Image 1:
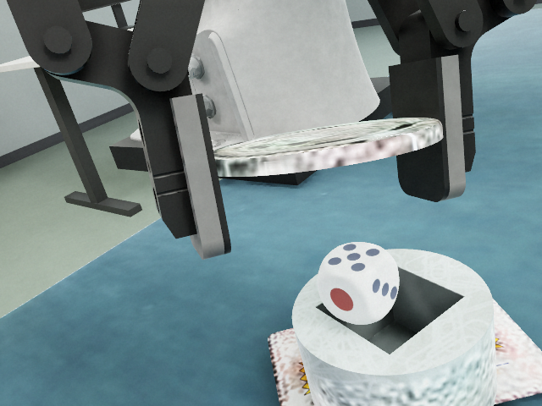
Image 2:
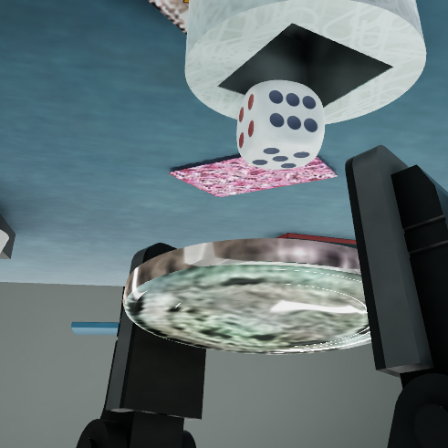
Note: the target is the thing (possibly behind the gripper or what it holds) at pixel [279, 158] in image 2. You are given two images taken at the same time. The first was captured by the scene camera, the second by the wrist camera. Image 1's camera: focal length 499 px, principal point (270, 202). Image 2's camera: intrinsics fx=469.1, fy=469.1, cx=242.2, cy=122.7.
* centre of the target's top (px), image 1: (353, 256)
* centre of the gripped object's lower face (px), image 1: (320, 151)
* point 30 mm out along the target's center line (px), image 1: (334, 158)
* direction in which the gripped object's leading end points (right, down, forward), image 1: [0.16, 0.97, 0.21]
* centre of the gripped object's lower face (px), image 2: (268, 300)
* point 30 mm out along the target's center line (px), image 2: (284, 289)
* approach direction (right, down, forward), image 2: [0.00, -0.90, 0.43]
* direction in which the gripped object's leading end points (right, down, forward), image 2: [0.03, -0.78, 0.63]
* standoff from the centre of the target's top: 32.1 mm
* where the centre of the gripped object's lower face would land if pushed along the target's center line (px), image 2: (265, 158)
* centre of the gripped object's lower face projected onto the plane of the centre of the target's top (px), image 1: (341, 256)
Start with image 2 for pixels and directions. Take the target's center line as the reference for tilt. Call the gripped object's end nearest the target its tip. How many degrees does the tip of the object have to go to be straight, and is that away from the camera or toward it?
14°, toward the camera
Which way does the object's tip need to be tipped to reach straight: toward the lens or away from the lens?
Toward the lens, by 14°.
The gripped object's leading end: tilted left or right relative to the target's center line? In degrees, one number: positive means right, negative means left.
+1
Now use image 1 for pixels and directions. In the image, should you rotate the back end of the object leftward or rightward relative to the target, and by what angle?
Leftward, 3°
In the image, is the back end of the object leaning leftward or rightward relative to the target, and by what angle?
Rightward, 3°
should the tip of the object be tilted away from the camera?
yes
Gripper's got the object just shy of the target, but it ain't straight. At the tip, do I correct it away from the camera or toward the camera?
Away
